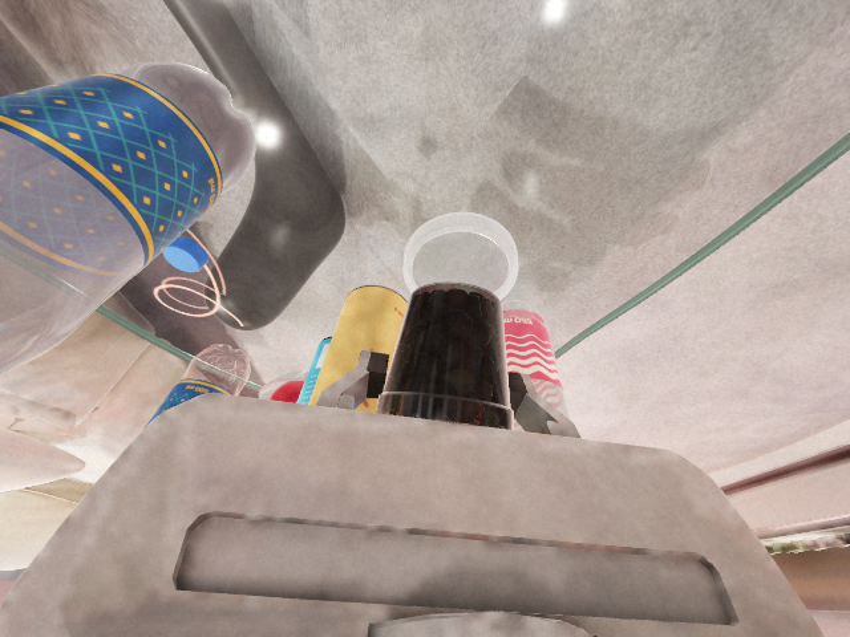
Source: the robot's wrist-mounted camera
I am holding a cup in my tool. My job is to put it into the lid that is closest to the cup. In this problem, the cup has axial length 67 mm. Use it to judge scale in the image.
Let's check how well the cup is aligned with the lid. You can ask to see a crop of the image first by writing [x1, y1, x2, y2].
[290, 180, 560, 450]
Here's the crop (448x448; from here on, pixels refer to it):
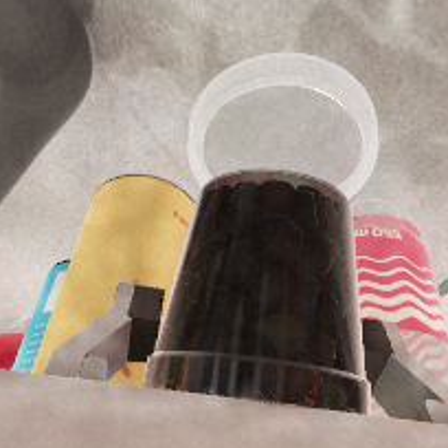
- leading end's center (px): [273, 203]
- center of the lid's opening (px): [281, 157]
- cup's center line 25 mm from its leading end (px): [266, 275]
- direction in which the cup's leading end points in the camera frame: [0.12, -0.93, 0.35]
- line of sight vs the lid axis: 39°
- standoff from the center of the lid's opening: 23.3 mm
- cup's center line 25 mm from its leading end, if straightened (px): [273, 262]
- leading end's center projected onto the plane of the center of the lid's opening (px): [273, 158]
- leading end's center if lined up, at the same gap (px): [281, 202]

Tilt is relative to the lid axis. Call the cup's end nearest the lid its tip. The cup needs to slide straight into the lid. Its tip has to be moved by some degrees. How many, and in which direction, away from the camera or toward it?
21 degrees, away from the camera.

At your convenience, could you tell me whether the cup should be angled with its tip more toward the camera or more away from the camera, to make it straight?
Away

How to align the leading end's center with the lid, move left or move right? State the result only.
right

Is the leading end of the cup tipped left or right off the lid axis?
right

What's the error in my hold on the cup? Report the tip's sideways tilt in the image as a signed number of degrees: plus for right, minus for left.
5°
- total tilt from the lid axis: 22°
